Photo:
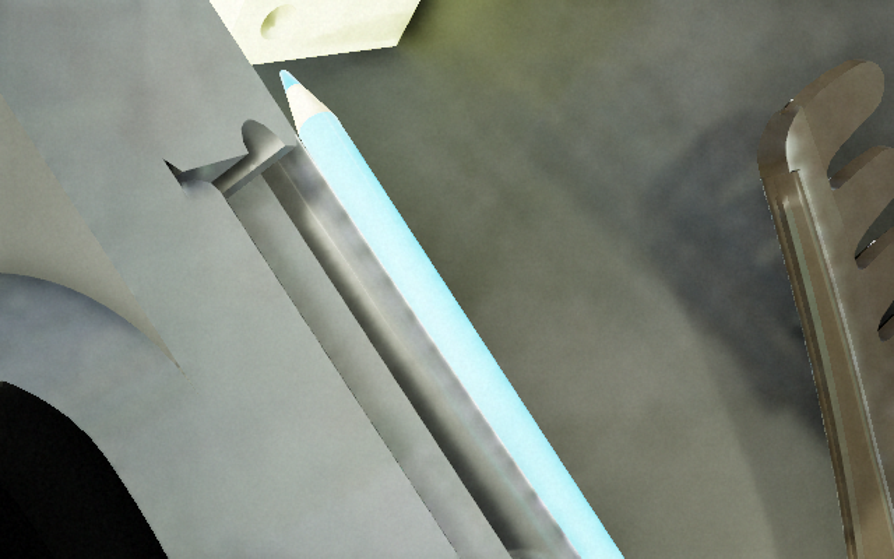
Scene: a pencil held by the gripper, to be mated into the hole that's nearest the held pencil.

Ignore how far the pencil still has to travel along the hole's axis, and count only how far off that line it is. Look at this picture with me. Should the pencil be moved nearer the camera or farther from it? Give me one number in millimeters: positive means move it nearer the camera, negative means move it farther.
+3 mm

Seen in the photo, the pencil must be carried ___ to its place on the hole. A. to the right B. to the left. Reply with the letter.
A

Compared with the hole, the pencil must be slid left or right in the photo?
Right

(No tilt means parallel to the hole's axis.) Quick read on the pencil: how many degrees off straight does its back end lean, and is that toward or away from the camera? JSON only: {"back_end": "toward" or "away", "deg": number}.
{"back_end": "toward", "deg": 11}

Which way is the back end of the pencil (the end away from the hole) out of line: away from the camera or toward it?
Toward it

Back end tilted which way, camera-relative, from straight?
Toward the camera.

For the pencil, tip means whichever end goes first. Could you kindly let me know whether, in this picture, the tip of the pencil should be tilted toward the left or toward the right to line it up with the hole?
The tip should be tilted toward the left.

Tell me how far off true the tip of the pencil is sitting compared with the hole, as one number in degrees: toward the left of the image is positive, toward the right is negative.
-7°

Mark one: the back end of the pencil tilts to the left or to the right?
left
